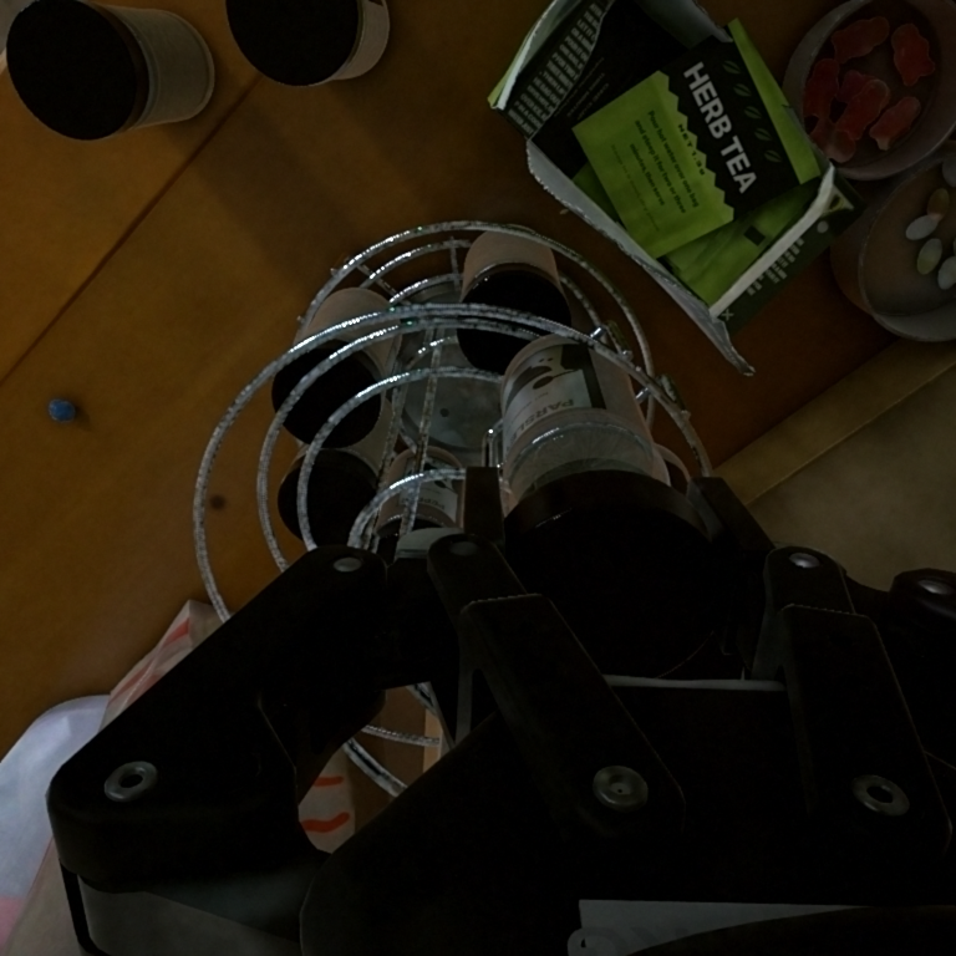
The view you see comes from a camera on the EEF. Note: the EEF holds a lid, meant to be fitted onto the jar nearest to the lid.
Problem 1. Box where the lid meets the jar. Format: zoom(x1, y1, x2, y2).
zoom(240, 200, 800, 760)
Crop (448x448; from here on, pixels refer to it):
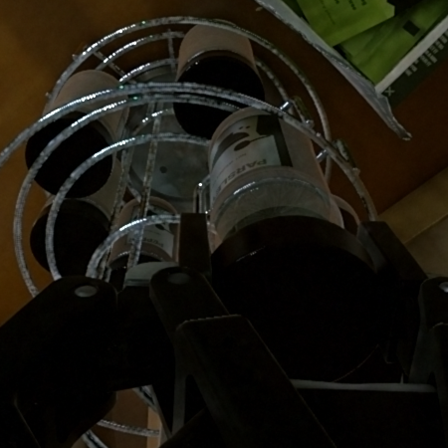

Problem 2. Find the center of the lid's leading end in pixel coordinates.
(286, 291)

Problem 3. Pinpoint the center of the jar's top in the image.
(276, 239)

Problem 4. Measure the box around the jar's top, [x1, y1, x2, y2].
[209, 178, 344, 295]

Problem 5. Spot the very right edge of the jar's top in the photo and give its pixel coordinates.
(344, 227)

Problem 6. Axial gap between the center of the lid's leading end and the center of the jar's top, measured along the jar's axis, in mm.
44.6 mm

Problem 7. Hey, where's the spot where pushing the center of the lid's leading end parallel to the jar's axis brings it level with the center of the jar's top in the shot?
(270, 209)

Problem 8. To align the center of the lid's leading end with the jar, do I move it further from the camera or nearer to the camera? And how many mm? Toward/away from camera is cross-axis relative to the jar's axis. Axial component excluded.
further, 11.4 mm

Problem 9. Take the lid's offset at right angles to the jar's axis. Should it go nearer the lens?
No

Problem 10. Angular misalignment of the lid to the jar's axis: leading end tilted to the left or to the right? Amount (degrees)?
left, 0.2°

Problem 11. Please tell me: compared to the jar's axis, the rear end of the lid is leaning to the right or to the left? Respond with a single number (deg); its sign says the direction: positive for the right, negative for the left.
0.2

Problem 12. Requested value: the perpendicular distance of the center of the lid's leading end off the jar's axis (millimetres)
11.4 mm
